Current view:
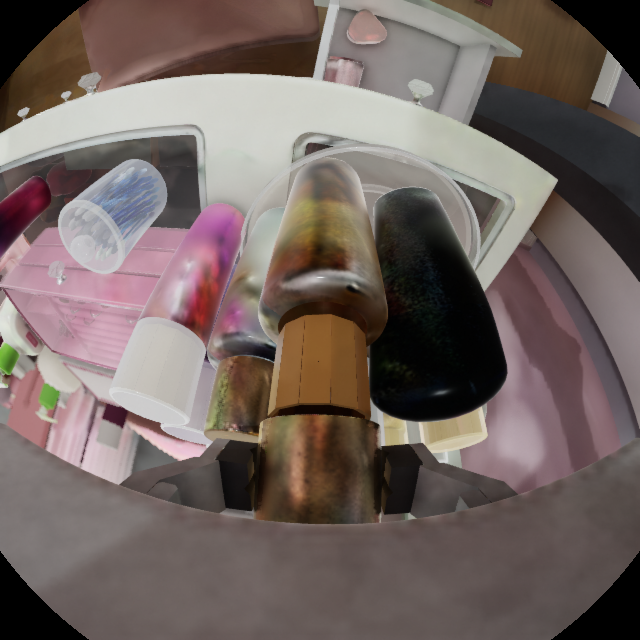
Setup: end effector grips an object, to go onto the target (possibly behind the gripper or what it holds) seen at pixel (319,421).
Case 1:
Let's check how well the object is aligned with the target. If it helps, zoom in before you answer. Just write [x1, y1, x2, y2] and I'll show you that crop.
[210, 380, 380, 550]
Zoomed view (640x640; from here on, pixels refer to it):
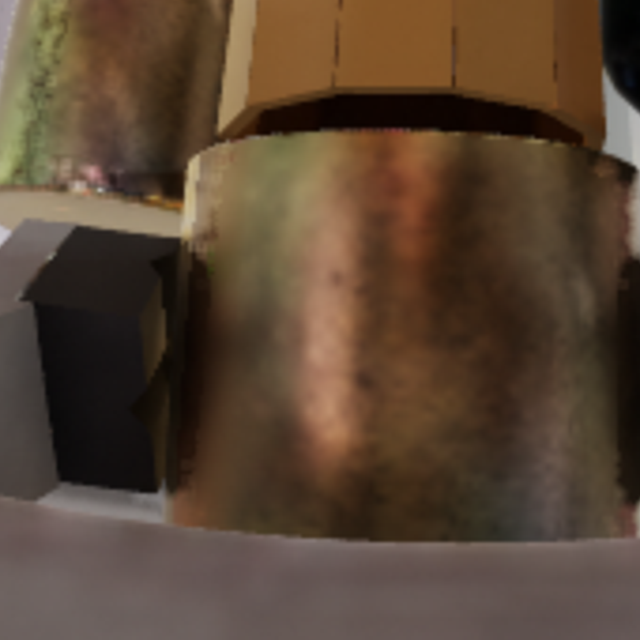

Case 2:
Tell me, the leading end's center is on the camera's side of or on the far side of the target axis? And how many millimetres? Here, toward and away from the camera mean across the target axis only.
far side, 1.5 mm

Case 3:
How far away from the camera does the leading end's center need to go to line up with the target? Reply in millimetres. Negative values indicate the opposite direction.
-1.5

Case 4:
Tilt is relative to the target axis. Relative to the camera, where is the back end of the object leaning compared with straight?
Away from the camera

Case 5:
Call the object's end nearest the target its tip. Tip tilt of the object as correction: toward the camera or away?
As correction, the tip should be tilted 5° away from the camera.

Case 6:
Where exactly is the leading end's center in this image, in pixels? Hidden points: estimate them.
(415, 184)

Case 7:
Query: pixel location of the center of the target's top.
(413, 157)

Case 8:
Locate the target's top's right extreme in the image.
(607, 156)

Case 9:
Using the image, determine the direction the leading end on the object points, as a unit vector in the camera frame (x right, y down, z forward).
[0.03, -0.82, 0.57]

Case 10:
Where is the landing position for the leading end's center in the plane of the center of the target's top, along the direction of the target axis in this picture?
(415, 162)

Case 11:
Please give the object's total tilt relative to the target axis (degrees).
5°
